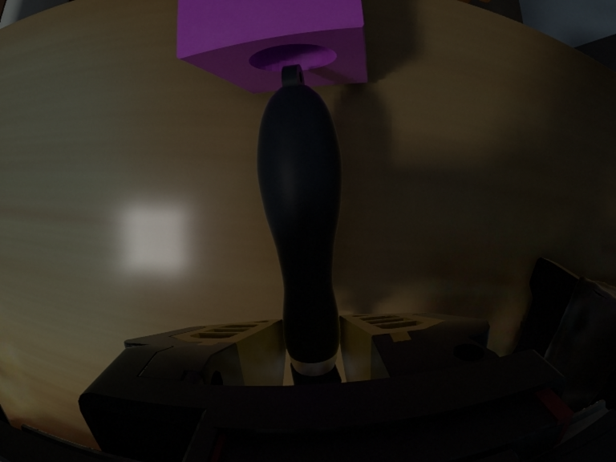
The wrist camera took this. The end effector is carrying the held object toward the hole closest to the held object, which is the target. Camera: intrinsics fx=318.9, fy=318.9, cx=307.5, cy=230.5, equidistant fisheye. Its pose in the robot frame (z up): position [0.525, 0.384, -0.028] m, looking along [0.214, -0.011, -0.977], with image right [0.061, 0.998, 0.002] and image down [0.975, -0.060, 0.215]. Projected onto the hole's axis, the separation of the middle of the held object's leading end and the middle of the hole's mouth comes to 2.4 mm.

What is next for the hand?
It's lined up and straight, so push it straight in.
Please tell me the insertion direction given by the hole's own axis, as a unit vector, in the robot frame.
[-1.00, 0.00, 0.00]
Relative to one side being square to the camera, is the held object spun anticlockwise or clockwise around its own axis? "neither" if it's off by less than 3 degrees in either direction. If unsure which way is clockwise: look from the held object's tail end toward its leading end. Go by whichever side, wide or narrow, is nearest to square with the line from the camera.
anticlockwise
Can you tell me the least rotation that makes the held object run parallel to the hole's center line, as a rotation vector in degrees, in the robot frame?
[0, -1, 0]
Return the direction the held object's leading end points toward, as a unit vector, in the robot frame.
[-1.00, -0.01, 0.01]
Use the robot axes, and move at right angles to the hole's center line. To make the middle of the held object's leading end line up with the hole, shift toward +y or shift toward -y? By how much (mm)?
0 mm
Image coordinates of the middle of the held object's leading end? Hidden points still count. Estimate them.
(292, 65)
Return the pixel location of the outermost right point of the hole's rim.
(336, 57)
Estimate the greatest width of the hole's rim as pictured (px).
88
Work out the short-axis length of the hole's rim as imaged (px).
27
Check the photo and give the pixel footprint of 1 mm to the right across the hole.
3.0
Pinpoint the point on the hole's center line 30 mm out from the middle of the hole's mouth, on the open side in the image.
(298, 145)
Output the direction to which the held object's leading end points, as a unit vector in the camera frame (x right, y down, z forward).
[-0.07, -0.97, -0.23]
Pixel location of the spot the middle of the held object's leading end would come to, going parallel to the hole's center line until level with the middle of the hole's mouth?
(292, 59)
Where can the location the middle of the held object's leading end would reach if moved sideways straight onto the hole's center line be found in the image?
(293, 65)
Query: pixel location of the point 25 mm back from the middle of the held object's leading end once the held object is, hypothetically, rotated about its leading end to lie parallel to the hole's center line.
(297, 137)
